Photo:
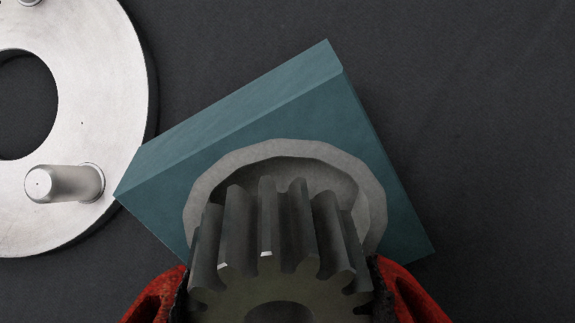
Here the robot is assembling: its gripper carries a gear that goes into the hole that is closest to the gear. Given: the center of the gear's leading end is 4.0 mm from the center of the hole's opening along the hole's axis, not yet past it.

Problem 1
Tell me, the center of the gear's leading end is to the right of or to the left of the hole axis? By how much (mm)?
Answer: Left, 3 mm

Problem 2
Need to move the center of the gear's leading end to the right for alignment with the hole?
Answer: Yes

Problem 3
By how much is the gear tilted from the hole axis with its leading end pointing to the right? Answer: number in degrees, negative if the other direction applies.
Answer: 0

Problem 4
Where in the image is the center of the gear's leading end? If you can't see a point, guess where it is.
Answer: (275, 239)

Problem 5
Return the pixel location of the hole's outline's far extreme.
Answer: (289, 283)

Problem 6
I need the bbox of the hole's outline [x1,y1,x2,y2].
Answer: [202, 156, 369, 283]

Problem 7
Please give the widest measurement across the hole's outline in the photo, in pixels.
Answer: 168 px

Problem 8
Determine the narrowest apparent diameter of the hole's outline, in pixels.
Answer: 126 px

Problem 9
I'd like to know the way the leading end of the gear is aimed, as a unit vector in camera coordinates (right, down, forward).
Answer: [-0.06, -0.54, 0.84]

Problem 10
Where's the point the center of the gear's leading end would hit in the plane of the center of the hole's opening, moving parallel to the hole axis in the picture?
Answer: (275, 229)
